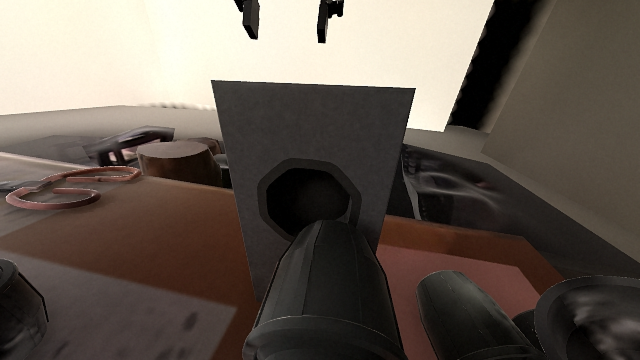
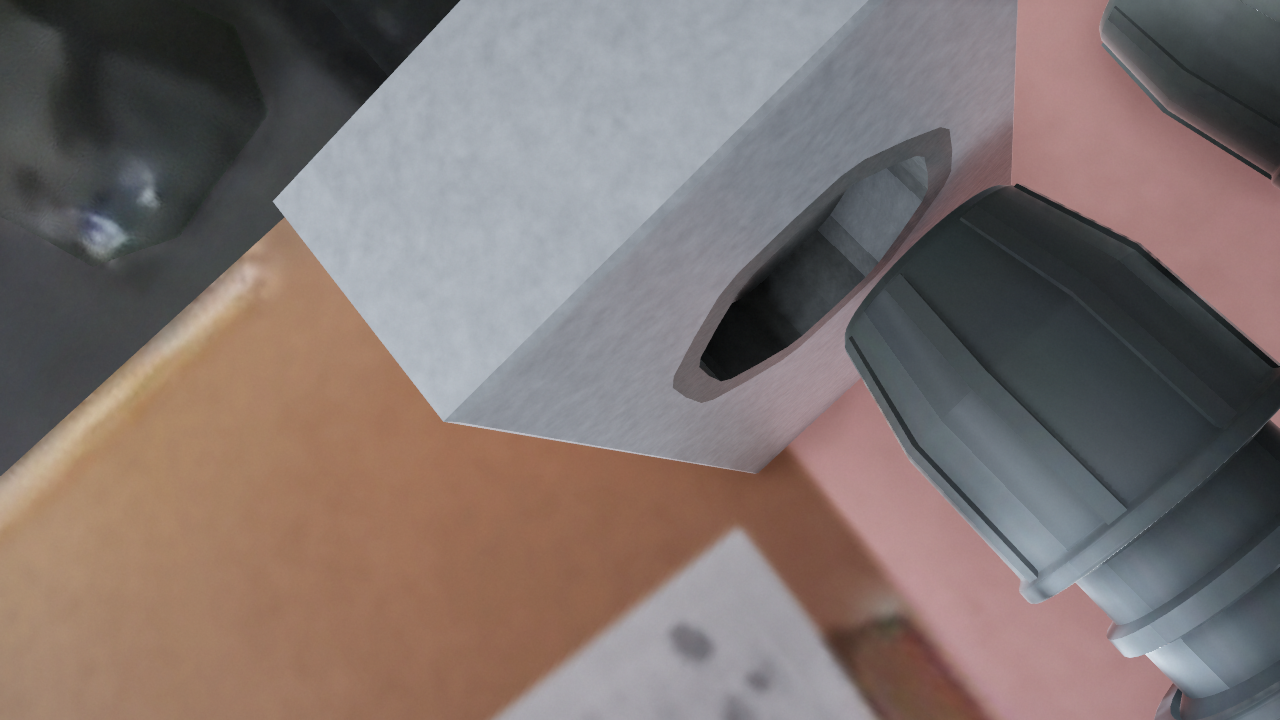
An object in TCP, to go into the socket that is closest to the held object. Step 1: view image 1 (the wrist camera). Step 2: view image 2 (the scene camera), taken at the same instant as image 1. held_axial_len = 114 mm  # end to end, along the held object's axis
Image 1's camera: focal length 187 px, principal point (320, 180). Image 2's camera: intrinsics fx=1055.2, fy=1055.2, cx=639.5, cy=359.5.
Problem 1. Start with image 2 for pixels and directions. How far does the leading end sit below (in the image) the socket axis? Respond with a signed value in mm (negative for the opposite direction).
-11.6
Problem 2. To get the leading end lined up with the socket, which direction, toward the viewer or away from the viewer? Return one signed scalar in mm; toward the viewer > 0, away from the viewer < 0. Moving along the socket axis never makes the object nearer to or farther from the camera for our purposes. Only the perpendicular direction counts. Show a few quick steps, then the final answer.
Image 2: leading end at (923, 265), socket at (816, 275)
Image 1: leading end at (331, 245), socket at (307, 207)
Let g be the gap along the axis, d the offset away from image 2's camera, and s the offset downward in image 2
s ≈ -11.6 mm
In image 2 it looks 10.2 mm out along the axis: 0.96 g + 0.26 d + 0.01 s = 10.2
In image 1 it looks 14.7 mm out along the axis: 0.6 g + 0.77 d + 0.23 s = 14.7
Solving: g = 5.9 mm, d = 18.0 mm
Final answer: +18.0
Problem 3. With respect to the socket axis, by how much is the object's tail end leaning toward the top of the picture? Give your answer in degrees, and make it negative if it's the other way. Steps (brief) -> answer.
Leading end at (923, 265)
50 mm back along its center line: (1183, 516)
If it were straight, that would be at (1183, 516)
The difference has a component of 0.2 px toward the top of the picture
At about 7.58 px/mm, that's 0.2 / 7.58 = 0.0 mm
Its tail end leans asin(0.0 / 50) = 0° that way
Final answer: 0
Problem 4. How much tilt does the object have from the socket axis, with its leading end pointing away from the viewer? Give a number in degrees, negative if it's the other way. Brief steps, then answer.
If it were straight, the object would be seen about 78° from end-on
It's seen about 79° from end-on
Its tail end leans 79 - 78 = 1° away from the viewer, so its leading end points toward the viewer
Final answer: -1
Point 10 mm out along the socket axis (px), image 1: (304, 220)
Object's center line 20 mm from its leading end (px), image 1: (329, 284)
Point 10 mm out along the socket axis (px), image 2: (866, 326)
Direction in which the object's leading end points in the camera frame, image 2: [-0.63, -0.71, 0.31]
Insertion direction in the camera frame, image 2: [-0.63, -0.71, 0.32]
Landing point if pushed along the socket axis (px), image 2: (897, 240)
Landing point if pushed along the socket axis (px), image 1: (332, 237)
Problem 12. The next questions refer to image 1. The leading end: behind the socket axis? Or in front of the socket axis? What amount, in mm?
Behind, 16.3 mm
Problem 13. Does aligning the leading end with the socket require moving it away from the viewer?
No
